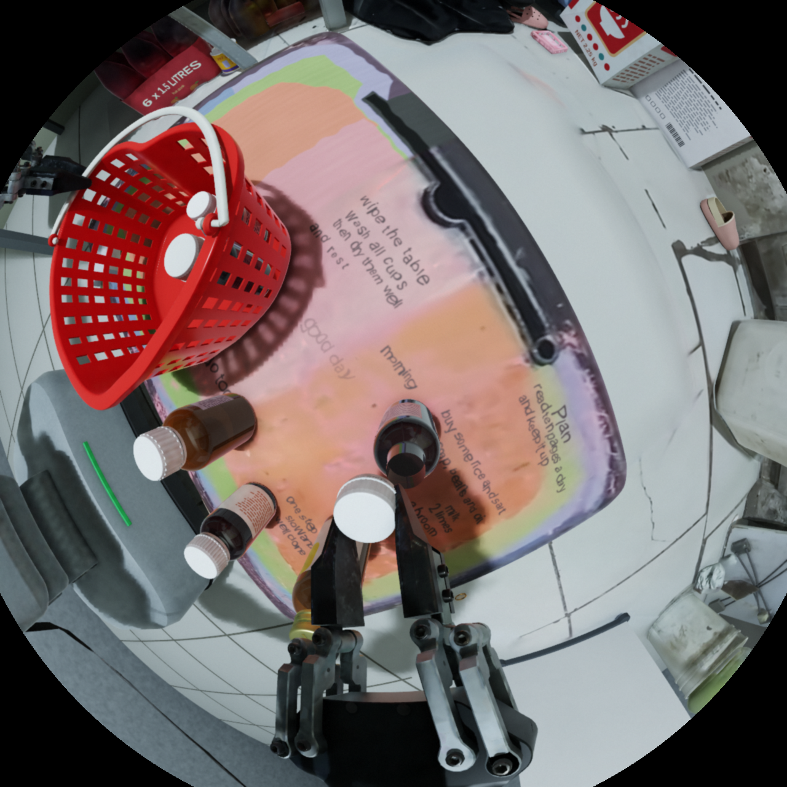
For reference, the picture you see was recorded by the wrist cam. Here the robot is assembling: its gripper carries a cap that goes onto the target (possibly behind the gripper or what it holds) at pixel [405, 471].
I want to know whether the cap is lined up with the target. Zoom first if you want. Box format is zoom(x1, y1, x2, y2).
zoom(290, 410, 430, 550)
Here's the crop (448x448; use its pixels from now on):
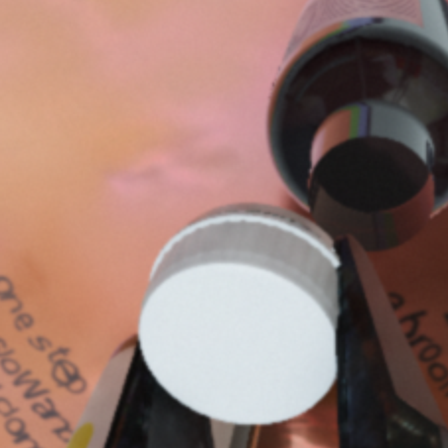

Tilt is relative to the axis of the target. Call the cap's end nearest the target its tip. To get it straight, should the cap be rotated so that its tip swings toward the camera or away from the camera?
Away from the camera

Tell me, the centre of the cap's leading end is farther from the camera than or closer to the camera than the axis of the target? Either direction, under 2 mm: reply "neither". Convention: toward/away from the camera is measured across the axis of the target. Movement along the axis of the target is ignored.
Farther

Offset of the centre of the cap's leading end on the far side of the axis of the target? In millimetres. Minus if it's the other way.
7.5

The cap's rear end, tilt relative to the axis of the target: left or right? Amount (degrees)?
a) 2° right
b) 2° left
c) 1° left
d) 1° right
b

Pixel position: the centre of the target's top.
(370, 195)

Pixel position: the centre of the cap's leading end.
(258, 284)

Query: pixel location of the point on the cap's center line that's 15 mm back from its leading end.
(239, 343)

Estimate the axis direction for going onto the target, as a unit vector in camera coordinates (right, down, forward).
[0.06, -0.16, 0.99]

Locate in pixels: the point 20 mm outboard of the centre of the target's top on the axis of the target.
(368, 251)

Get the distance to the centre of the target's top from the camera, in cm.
15.8 cm

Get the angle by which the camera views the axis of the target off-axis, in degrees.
24°

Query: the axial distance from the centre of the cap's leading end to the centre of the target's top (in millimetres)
21.2 mm

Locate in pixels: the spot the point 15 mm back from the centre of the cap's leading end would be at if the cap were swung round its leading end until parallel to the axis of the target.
(244, 338)

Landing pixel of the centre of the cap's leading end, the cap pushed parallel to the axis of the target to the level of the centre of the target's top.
(274, 222)
